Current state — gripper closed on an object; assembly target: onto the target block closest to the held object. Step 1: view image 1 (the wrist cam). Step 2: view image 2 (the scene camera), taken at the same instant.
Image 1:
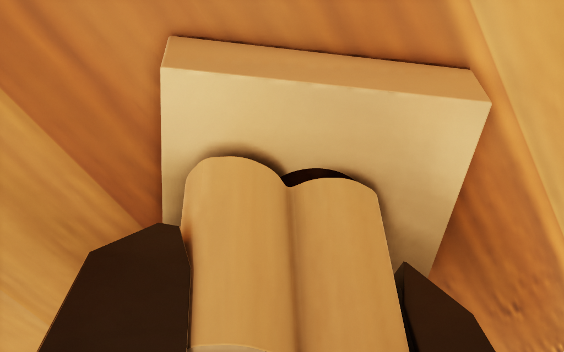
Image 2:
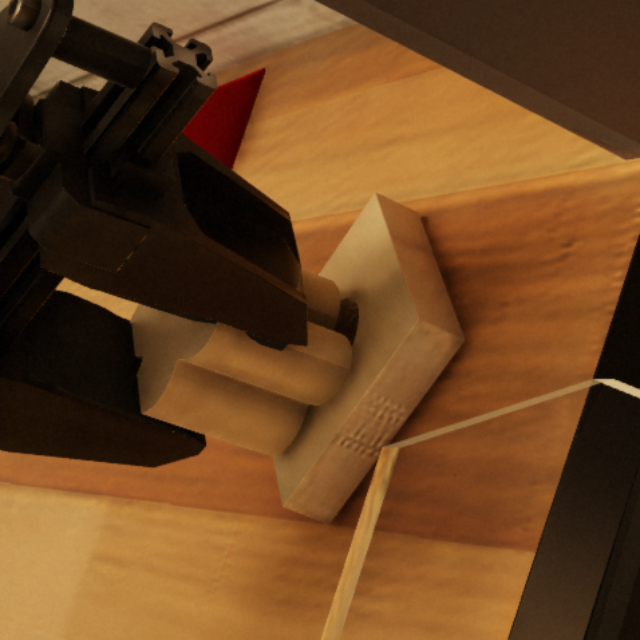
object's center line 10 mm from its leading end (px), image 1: (271,285)
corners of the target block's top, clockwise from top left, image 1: (159,67), (500,95), (414,318), (162,307)
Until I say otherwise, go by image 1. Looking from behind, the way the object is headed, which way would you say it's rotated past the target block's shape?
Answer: Clockwise.
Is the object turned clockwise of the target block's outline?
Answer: Yes.
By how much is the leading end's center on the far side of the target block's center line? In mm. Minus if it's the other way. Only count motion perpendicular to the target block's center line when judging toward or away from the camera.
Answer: -0.4
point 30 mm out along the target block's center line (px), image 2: (177,278)
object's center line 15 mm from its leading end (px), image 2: (229,342)
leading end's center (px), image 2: (302,368)
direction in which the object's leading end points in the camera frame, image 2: [0.77, 0.32, 0.55]
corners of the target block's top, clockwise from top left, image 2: (375,185), (418,317), (282,514), (253,368)
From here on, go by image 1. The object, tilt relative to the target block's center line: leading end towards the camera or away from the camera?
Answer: towards
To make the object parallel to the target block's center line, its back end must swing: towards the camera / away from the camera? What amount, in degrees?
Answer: towards, 8 degrees
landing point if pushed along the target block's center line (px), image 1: (269,216)
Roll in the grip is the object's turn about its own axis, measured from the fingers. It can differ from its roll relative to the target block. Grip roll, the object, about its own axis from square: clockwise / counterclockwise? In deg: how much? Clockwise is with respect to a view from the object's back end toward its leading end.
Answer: counterclockwise, 1 degree
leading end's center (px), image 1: (269,226)
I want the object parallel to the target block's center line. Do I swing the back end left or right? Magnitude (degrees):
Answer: right, 1 degree
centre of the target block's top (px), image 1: (309,215)
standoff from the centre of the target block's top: 2.2 mm
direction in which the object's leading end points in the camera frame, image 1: [-0.04, -0.71, 0.70]
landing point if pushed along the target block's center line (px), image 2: (313,372)
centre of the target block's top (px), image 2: (330,344)
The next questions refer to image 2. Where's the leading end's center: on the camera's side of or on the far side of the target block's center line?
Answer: far side
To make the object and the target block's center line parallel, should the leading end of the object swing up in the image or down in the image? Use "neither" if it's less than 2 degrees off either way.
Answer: down
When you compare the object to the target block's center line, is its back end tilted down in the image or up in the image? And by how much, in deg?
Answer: down, 3 degrees
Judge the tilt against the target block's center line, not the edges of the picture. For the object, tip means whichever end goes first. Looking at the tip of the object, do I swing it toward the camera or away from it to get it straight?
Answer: Toward
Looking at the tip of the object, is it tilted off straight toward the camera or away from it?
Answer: Away
